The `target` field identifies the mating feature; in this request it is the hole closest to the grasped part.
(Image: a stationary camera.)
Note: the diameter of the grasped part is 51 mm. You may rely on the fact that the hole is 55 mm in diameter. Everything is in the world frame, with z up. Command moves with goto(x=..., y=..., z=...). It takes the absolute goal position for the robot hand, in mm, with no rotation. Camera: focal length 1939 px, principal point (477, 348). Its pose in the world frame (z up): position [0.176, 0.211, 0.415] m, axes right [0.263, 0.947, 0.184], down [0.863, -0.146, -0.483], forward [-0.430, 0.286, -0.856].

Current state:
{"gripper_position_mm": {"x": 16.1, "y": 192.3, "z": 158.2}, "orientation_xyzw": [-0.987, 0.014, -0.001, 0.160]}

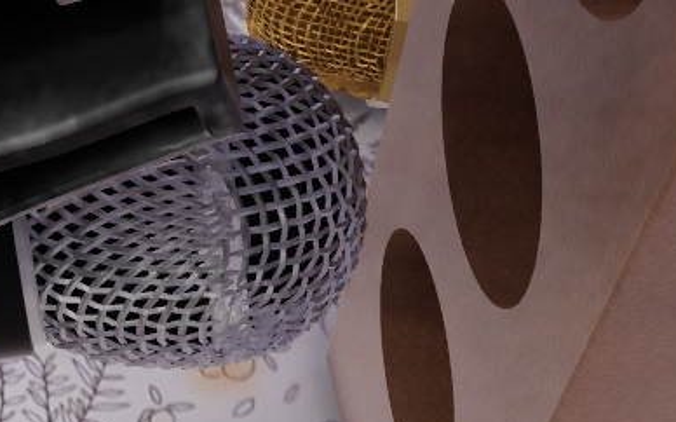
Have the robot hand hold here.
goto(x=16.1, y=192.3, z=158.2)
